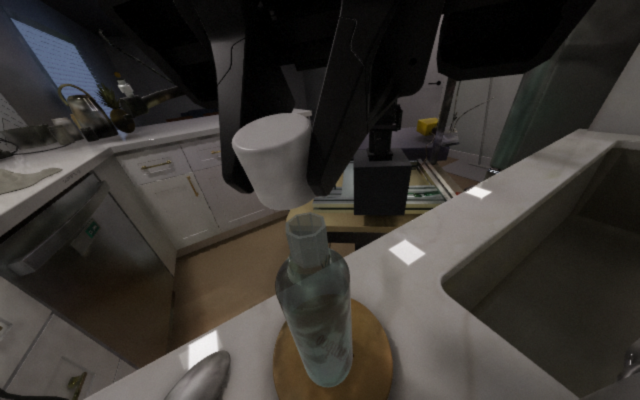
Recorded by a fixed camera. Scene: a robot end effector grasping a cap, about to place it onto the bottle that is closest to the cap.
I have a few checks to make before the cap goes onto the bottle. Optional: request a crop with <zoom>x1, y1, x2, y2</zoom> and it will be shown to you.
<zoom>180, 30, 420, 270</zoom>
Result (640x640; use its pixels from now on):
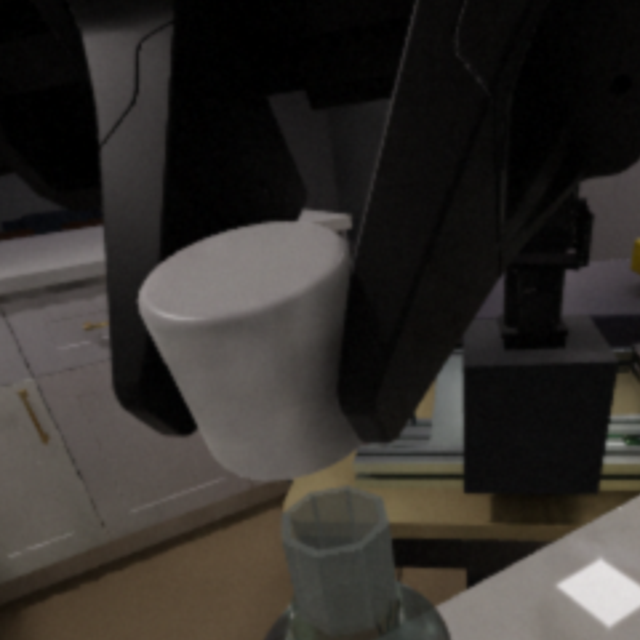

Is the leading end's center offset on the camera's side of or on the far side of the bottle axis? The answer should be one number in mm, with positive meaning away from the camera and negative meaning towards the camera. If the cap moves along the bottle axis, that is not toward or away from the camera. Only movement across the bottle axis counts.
-3.9

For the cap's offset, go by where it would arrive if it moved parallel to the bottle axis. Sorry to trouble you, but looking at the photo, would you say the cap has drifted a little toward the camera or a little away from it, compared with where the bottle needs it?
toward

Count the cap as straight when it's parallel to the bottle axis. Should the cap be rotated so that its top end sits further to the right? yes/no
yes

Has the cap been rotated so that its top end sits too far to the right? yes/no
no

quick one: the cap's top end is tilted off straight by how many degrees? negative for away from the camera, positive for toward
+13°

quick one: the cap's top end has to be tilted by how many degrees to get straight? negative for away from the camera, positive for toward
-13°

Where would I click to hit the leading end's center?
(294, 416)

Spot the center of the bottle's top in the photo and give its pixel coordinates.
(333, 518)

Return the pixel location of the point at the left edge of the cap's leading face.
(209, 438)

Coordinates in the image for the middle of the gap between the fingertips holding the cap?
(272, 429)

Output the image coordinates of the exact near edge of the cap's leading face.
(306, 477)

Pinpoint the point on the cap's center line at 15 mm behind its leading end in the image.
(259, 316)

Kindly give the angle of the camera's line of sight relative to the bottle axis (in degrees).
52

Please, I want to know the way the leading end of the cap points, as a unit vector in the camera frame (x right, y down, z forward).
[0.15, 0.69, 0.70]

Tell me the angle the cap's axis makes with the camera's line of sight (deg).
52

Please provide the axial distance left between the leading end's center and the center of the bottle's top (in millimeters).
20.8

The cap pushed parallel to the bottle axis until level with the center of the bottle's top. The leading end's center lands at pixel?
(318, 537)
